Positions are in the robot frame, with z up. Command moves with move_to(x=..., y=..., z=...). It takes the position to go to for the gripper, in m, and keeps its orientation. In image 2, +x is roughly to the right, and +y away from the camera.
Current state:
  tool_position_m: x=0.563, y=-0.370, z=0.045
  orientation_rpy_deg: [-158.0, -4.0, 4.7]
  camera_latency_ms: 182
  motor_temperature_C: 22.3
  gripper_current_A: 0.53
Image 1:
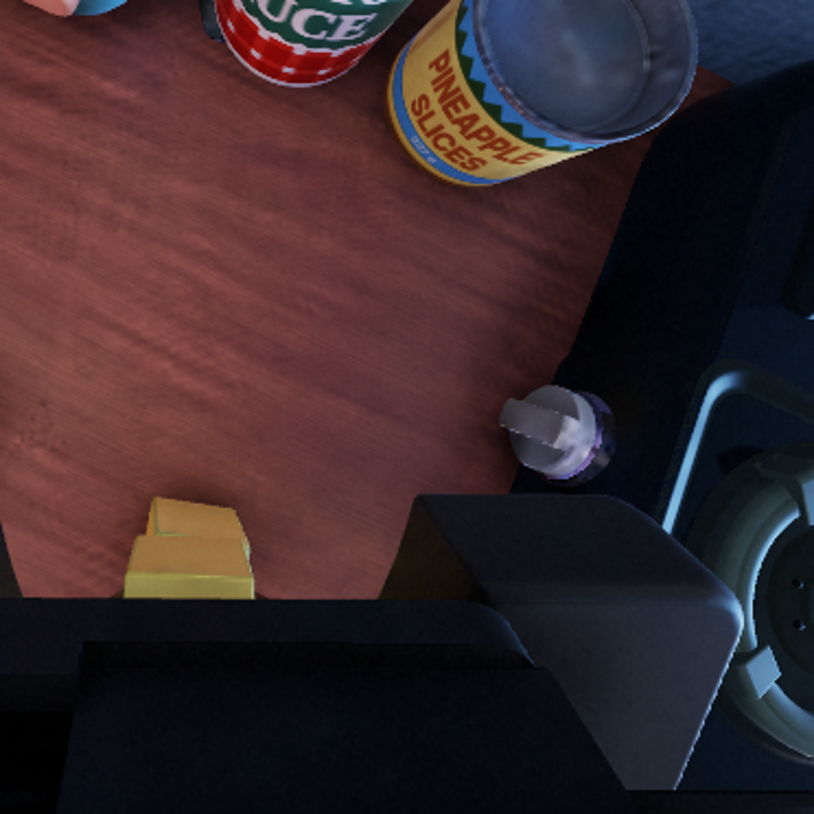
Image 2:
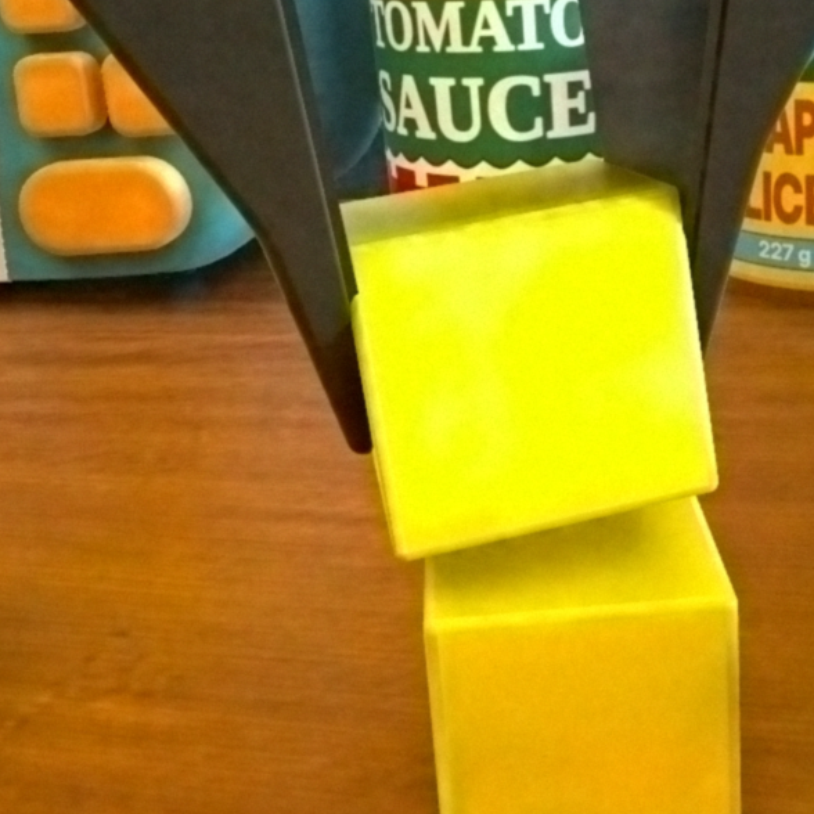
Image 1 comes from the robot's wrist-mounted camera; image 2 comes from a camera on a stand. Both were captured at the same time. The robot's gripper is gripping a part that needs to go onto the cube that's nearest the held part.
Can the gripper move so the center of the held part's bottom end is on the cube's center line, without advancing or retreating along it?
move_to(x=0.566, y=-0.372, z=0.045)

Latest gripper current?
0.53 A
